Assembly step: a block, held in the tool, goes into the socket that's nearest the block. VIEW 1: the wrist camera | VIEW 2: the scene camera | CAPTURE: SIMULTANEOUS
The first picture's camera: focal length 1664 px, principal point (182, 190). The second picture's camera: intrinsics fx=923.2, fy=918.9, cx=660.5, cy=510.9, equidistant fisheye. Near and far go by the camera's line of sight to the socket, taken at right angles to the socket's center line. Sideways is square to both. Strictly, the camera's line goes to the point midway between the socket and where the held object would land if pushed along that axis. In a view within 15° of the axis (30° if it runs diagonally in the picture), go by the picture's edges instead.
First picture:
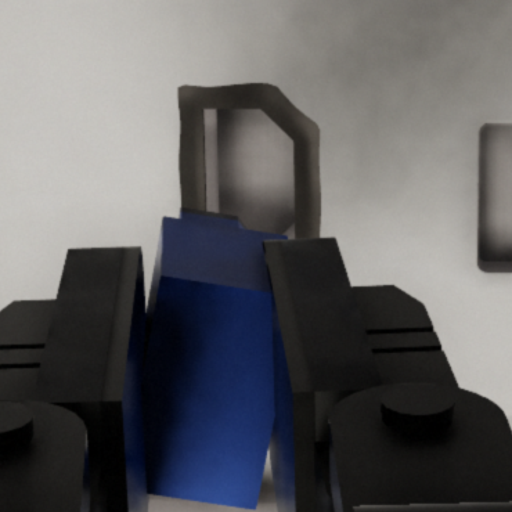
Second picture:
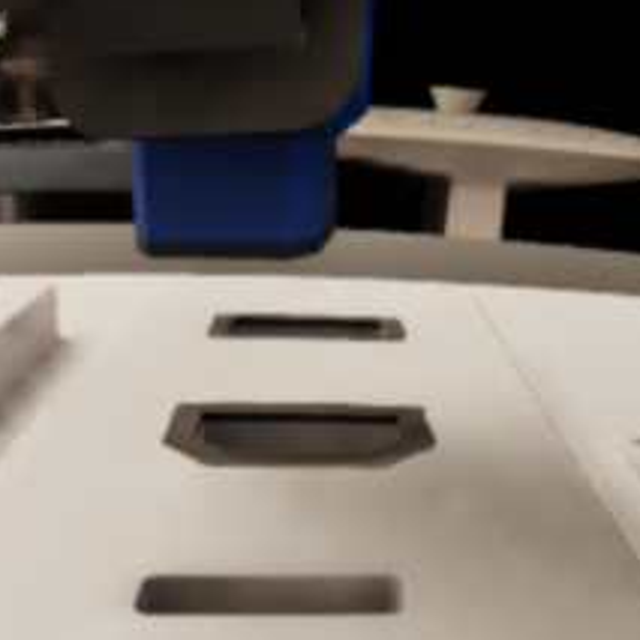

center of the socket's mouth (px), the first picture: (248, 192)
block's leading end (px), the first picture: (205, 287)
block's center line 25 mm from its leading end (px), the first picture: (209, 389)
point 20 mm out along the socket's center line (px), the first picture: (226, 240)
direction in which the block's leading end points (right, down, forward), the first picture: [0.00, -0.30, 0.95]
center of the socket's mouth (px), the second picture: (296, 431)
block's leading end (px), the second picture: (232, 243)
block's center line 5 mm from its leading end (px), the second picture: (230, 186)
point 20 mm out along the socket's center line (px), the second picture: (306, 200)
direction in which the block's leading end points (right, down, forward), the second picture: [-0.14, 0.83, 0.54]
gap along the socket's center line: 16 mm
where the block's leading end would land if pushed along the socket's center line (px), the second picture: (229, 419)
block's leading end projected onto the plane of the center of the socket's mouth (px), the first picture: (224, 245)

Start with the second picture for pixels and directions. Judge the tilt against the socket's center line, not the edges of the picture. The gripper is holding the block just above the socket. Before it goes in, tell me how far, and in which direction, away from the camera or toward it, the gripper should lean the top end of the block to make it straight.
8 degrees, away from the camera

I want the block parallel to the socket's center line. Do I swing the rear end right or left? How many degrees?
right, 5°

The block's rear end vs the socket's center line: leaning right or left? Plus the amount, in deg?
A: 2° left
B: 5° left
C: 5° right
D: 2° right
B

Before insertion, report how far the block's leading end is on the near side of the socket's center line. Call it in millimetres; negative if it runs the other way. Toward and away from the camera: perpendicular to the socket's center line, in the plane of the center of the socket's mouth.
-3

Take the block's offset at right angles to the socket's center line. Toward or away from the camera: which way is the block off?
Away from the camera
